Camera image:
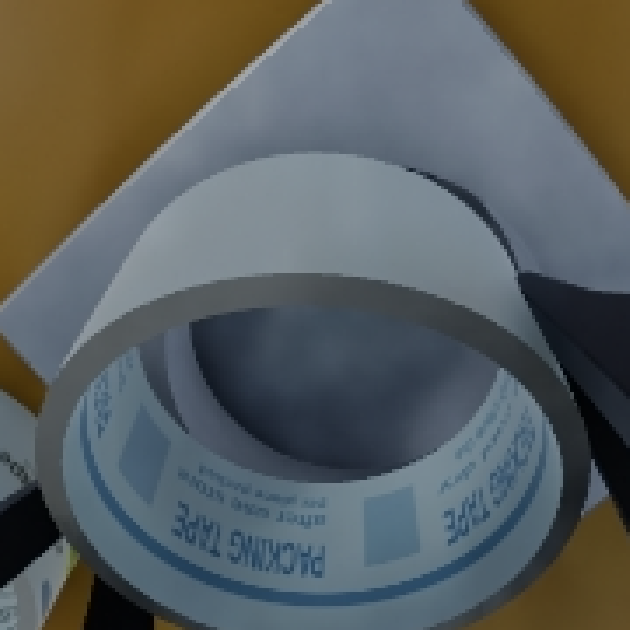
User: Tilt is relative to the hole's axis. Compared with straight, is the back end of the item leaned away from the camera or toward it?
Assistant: Away from the camera

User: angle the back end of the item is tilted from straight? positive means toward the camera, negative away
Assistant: -13°

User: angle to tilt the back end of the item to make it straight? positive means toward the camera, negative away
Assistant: +13°

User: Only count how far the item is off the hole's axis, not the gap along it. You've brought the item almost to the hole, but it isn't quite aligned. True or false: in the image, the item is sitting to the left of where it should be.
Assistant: True

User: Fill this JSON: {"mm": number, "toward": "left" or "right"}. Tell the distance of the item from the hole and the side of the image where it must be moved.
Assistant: {"mm": 9.2, "toward": "right"}

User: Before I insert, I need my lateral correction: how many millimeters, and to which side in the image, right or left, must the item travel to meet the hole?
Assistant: 9.2 mm, right

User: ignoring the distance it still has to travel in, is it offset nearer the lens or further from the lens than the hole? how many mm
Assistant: nearer the lens, 7.5 mm

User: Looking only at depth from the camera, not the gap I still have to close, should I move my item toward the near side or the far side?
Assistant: Toward the far side.

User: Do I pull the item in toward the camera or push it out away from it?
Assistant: Push it out away from the camera, 7.5 mm.
